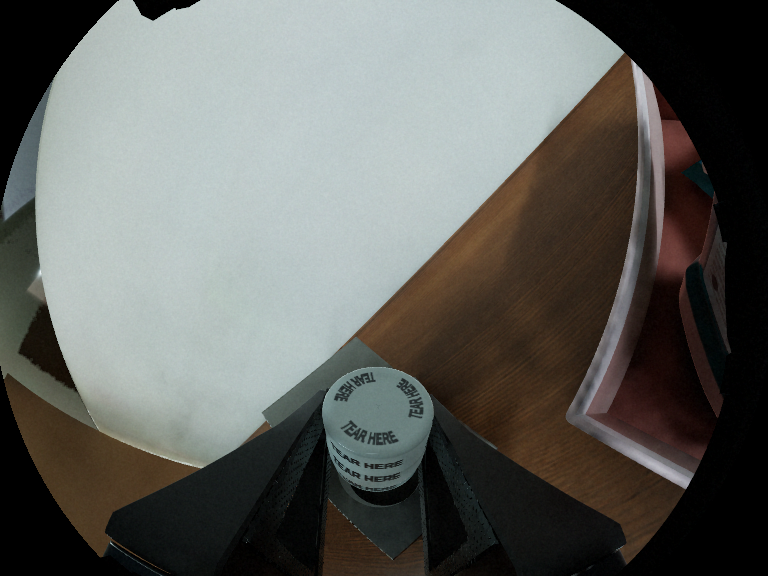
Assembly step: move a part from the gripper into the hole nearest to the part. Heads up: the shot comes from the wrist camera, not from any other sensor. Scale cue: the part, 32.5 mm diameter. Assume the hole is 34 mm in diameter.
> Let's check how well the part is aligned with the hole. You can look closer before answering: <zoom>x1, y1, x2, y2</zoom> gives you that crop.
<zoom>310, 400, 470, 560</zoom>
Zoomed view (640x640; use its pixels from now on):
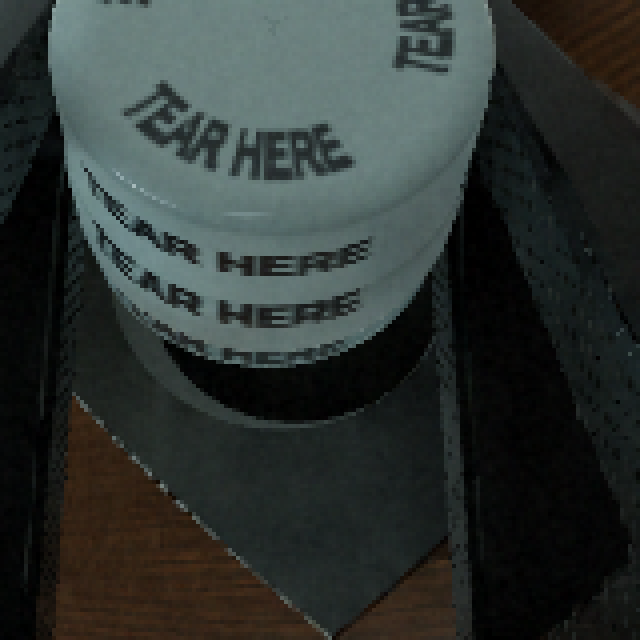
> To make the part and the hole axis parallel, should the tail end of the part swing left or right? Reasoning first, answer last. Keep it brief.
Leading end at (264, 211)
30 mm back along its center line: (272, 41)
If it were straight, that would be at (216, 142)
The difference has a component of 51.6 px right
At about 14.66 px/mm, that's 51.6 / 14.66 = 3.5 mm
Its tail end leans asin(3.5 / 30) = 7° that way, so its leading end points left
Final answer: left
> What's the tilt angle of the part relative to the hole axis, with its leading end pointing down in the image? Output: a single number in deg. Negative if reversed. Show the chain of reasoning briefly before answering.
Leading end at (264, 211)
30 mm back along its center line: (272, 41)
If it were straight, that would be at (216, 142)
The difference has a component of 105.4 px up in the image
At about 13.66 px/mm, that's 105.4 / 13.66 = 7.7 mm
Its tail end leans asin(7.7 / 30) = 15° that way, so its leading end points down in the image
Final answer: 15
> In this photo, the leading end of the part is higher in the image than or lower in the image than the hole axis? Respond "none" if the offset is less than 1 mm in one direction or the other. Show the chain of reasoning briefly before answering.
Leading end at (264, 211), hole at (279, 268)
Gap along the axis ≈ 10.6 mm
Pushed straight in, it lands at (276, 227)
Its miss has a component of 41.0 px up in the image
Scale that way ≈ 9.37 px/mm
Offset = 41.0 / 9.37 = 4.4 mm
Final answer: higher
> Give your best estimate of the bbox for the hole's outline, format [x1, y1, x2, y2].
[110, 111, 453, 429]
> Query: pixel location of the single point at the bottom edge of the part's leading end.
(264, 370)
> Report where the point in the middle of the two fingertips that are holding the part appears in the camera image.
(267, 14)
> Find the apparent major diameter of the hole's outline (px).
342
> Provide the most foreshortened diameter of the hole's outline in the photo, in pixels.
315
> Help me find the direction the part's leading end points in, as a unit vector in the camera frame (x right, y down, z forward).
[-0.04, 0.86, 0.51]
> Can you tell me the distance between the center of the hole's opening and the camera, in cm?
11.4 cm
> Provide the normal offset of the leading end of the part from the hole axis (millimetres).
4.4
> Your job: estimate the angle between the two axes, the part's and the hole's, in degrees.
16
